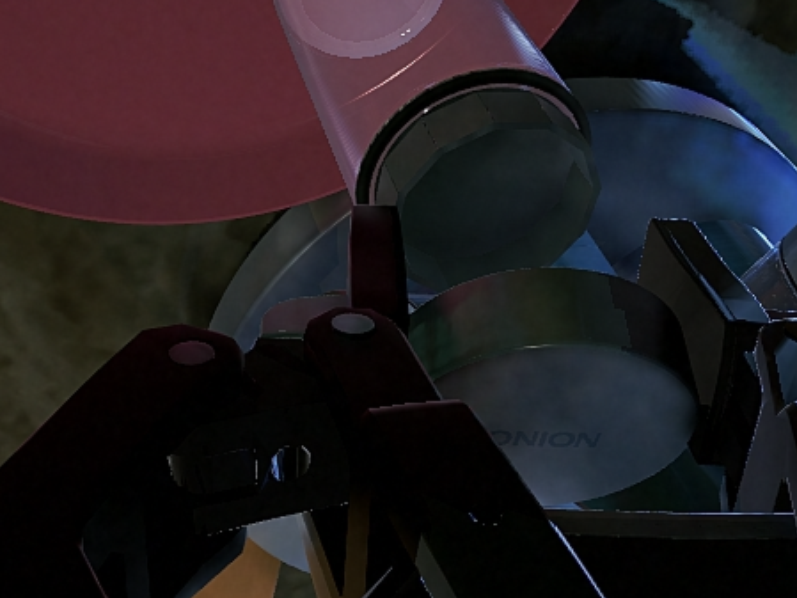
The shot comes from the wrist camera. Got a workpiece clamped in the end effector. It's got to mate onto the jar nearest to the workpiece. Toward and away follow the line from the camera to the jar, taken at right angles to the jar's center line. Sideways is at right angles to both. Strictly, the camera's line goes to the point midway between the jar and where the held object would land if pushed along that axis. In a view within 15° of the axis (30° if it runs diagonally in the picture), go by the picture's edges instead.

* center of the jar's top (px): x=495, y=213
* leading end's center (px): x=531, y=361
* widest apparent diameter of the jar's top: 224 px
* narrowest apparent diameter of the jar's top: 157 px
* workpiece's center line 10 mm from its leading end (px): x=539, y=420
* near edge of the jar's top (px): x=456, y=137
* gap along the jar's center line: 31.0 mm
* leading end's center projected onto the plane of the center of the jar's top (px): x=463, y=228

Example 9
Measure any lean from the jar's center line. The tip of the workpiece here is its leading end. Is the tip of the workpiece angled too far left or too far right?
Too far right

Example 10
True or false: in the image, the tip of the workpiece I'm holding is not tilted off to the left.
True

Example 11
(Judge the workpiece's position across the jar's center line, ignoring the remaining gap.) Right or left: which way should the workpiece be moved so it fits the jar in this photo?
right
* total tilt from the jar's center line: 16°
